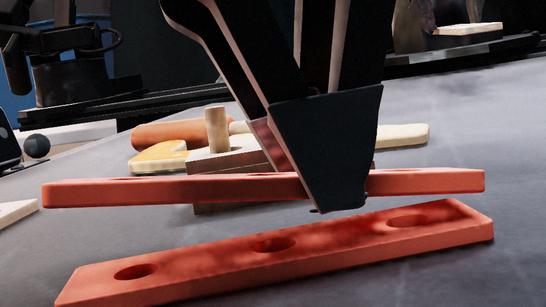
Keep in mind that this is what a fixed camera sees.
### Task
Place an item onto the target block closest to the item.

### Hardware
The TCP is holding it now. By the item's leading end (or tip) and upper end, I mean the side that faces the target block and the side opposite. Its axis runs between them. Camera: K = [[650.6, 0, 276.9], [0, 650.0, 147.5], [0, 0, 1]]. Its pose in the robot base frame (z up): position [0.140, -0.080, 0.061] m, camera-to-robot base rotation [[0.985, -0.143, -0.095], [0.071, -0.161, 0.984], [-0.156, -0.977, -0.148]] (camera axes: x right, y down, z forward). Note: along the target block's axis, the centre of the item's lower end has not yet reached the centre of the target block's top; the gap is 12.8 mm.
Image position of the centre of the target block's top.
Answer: (274, 245)
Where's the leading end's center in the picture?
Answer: (268, 196)
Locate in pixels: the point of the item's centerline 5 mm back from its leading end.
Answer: (267, 177)
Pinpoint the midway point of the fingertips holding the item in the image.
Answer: (336, 200)
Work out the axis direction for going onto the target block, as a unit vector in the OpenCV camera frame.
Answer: [0.16, 0.98, 0.15]
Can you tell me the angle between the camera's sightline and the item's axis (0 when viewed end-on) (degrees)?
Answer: 86°
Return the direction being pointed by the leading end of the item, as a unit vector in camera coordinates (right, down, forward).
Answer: [0.03, 1.00, 0.00]
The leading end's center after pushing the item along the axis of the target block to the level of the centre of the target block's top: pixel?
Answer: (275, 243)
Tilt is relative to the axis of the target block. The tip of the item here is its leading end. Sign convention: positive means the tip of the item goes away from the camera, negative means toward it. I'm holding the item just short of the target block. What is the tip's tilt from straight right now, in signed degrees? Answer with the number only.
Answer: -8
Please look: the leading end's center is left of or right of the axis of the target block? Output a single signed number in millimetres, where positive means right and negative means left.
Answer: 0.4
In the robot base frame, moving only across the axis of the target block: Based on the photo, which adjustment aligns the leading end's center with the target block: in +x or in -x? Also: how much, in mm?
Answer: -x, 0.1 mm
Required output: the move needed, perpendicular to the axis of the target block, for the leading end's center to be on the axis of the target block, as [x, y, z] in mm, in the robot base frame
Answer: [-0.1, -1.7, 0.0]
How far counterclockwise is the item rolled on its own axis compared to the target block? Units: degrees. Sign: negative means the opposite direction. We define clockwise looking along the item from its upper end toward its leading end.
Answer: 1
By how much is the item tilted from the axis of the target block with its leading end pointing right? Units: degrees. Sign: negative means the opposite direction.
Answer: -8
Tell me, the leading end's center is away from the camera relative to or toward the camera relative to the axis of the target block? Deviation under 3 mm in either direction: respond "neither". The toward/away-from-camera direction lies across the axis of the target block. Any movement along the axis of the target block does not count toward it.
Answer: neither
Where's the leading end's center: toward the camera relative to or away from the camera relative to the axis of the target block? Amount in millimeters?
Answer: Away, 1.7 mm
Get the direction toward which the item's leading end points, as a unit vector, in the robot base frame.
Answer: [-0.12, -0.16, -0.98]
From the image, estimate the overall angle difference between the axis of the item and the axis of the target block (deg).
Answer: 11°
